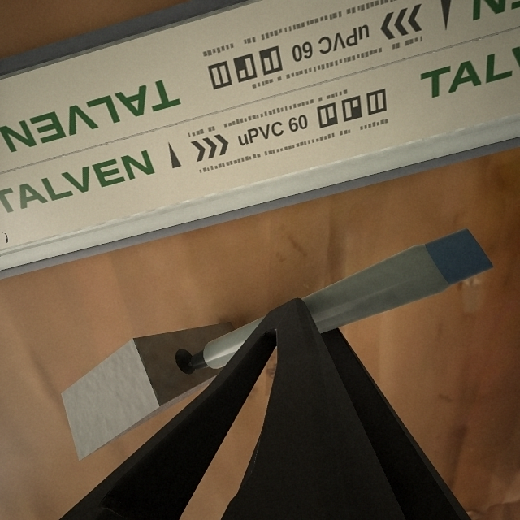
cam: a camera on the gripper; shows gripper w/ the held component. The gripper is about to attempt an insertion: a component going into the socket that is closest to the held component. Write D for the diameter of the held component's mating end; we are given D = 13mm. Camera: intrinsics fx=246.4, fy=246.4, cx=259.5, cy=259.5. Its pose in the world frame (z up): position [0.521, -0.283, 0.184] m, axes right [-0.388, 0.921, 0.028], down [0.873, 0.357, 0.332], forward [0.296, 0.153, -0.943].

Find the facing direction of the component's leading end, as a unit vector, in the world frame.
[0.83, -0.37, -0.41]
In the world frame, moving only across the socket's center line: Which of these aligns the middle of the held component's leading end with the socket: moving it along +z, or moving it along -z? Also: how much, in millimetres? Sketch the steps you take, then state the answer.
Move toward the bottom of the picture ≈ -2.8 mm, along [0.43, 0.78, 0.44]
Move to the far side ≈ 0.4 mm, along [0.22, 0.39, -0.90]
z: -2.8 × 0.44 + 0.4 × -0.9 = -1.6 mm
Answer: 1.6 mm -z
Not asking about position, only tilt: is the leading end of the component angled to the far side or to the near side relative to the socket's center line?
Far side
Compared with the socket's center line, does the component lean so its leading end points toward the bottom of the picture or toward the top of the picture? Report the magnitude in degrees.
7° up
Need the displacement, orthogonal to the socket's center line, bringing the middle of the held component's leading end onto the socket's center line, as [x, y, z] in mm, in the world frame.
[-1.1, -2.0, -1.6]
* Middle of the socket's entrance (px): (185, 361)
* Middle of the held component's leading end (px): (189, 364)
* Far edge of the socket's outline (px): (192, 356)
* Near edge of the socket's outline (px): (177, 366)
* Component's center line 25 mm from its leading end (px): (216, 353)
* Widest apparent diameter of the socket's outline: 27 px
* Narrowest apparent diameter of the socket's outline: 17 px
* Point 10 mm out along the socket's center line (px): (199, 351)
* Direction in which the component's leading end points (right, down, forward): [-0.68, 0.45, 0.58]
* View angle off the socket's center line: 54°
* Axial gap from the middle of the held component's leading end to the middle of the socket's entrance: 1.5 mm
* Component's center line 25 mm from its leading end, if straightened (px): (224, 340)
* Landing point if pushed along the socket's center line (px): (187, 365)
